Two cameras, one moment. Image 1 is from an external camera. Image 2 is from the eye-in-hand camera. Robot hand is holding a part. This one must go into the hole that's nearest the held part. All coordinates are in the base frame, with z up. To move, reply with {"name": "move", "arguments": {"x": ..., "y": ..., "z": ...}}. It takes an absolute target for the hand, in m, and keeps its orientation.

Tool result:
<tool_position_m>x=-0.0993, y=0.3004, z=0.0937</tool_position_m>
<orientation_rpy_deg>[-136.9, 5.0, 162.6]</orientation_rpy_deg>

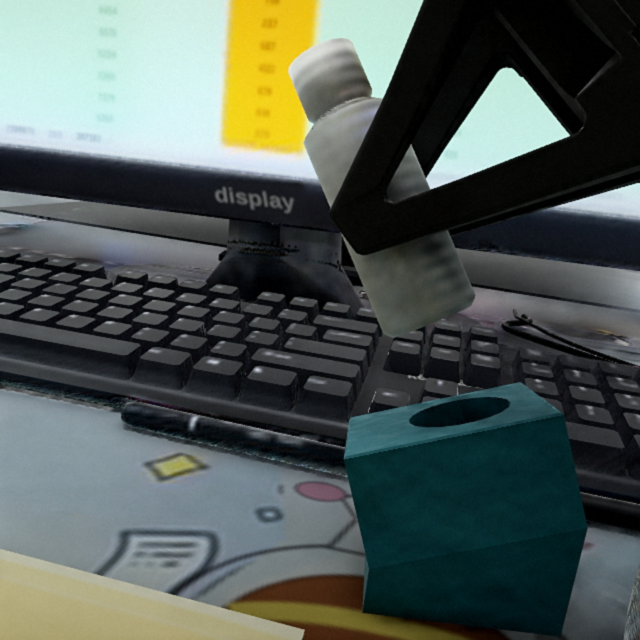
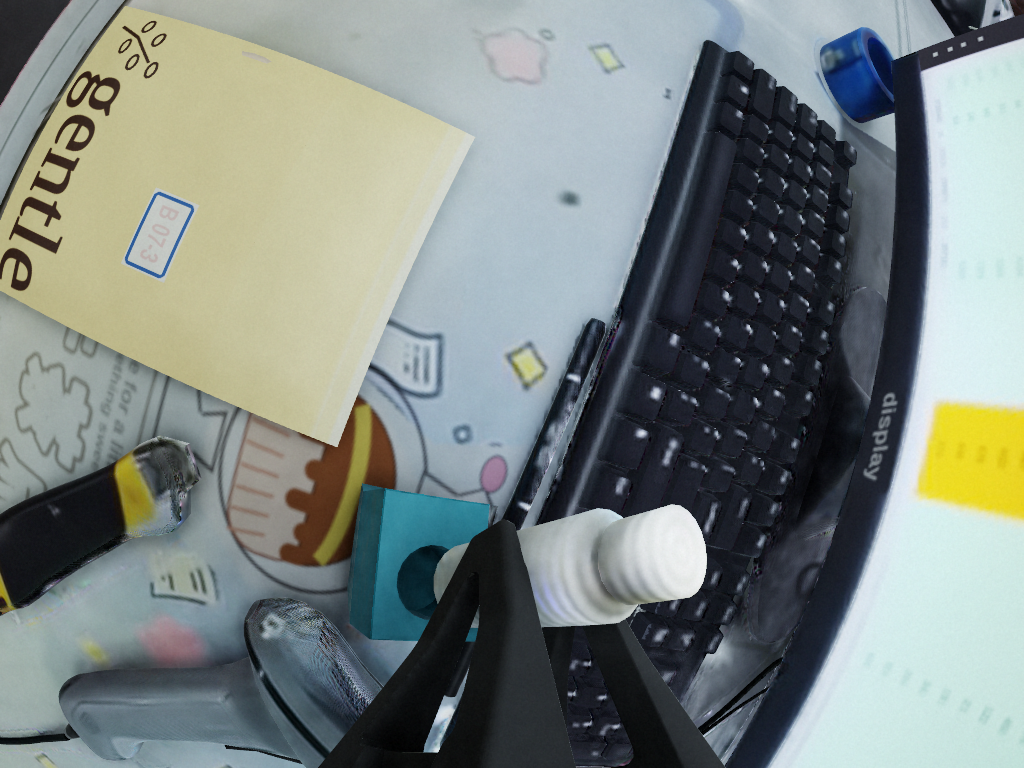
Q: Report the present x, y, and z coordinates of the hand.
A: x=-0.0993, y=0.3004, z=0.0937
